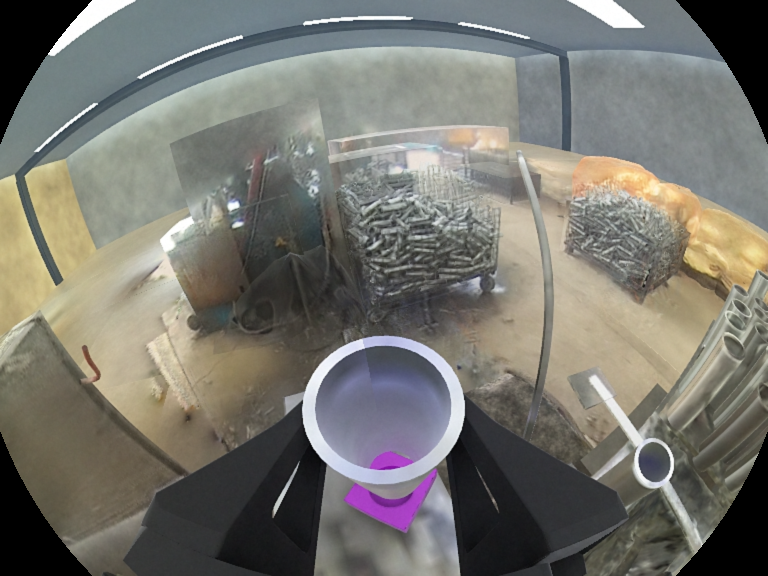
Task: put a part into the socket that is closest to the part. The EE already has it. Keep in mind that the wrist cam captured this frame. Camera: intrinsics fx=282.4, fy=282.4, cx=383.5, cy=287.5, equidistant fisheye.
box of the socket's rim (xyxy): [367, 465, 414, 507]
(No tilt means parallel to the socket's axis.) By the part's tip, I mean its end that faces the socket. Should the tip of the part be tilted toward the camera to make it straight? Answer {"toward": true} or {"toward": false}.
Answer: {"toward": true}
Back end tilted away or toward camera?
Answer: toward
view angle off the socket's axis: 17°
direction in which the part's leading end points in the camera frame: [0.04, 0.70, 0.72]
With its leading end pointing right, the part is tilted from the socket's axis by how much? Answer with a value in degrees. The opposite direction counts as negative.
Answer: -1
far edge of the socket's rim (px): (383, 467)
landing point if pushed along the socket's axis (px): (398, 491)
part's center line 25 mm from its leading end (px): (392, 469)
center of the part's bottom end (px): (392, 472)
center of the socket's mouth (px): (391, 486)
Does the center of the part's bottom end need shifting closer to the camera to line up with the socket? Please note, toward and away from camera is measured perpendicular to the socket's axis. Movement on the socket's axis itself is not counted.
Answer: no
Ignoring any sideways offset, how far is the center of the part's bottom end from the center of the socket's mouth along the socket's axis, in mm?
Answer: Hard to tell at this size: roughly 43 to 75 mm. A closer look would help.
